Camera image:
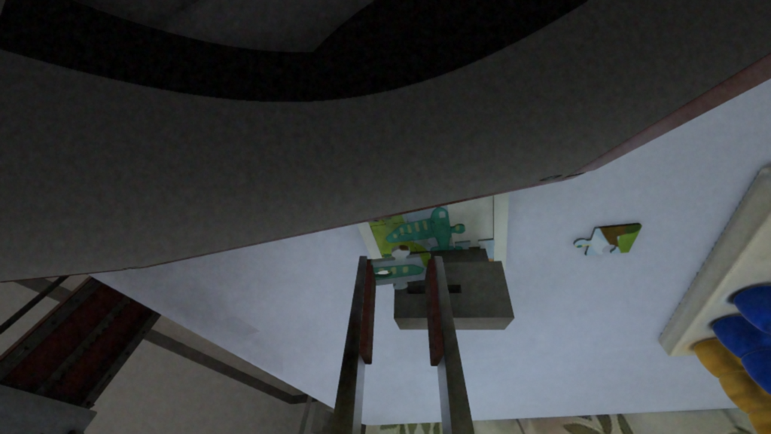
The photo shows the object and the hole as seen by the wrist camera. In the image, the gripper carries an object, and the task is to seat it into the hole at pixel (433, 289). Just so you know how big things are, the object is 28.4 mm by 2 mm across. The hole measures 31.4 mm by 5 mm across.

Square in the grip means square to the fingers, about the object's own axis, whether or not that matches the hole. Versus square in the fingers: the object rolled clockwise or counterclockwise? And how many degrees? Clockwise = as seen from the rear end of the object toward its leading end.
counterclockwise, 8 degrees
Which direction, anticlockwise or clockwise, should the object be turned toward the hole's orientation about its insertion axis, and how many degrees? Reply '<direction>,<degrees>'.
clockwise,9
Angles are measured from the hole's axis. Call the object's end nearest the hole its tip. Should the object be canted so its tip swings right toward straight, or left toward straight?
Right
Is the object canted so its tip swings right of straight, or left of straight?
Left
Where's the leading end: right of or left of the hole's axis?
left
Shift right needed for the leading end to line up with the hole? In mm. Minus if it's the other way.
19
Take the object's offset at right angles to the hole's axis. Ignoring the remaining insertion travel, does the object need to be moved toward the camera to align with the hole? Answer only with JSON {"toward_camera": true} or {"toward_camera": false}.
{"toward_camera": true}
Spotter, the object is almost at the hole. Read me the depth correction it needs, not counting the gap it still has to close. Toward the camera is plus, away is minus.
+4 mm
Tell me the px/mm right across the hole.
1.7
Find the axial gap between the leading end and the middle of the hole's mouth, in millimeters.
2 mm
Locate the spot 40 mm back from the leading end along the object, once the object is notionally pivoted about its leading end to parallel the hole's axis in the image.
(389, 257)
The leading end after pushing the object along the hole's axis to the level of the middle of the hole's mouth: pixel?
(400, 289)
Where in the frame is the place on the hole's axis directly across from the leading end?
(433, 288)
